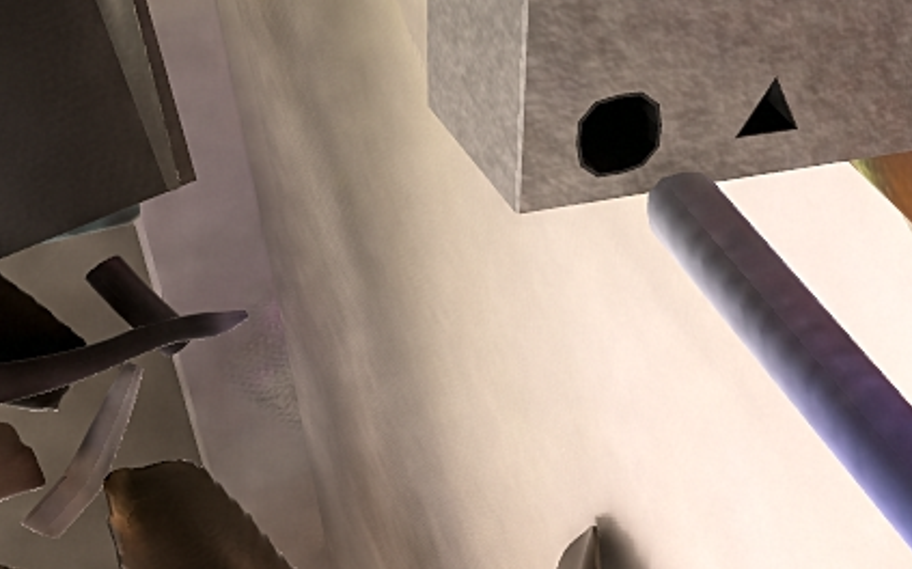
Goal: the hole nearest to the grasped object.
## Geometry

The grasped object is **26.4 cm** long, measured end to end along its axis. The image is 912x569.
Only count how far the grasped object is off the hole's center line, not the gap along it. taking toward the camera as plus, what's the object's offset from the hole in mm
-1.7 mm
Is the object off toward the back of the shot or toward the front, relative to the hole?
Toward the back
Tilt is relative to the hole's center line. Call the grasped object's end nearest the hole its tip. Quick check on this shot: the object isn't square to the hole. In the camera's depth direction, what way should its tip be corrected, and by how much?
Toward the camera, 10.4°
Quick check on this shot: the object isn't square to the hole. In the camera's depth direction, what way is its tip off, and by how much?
Away from the camera, 10.4°
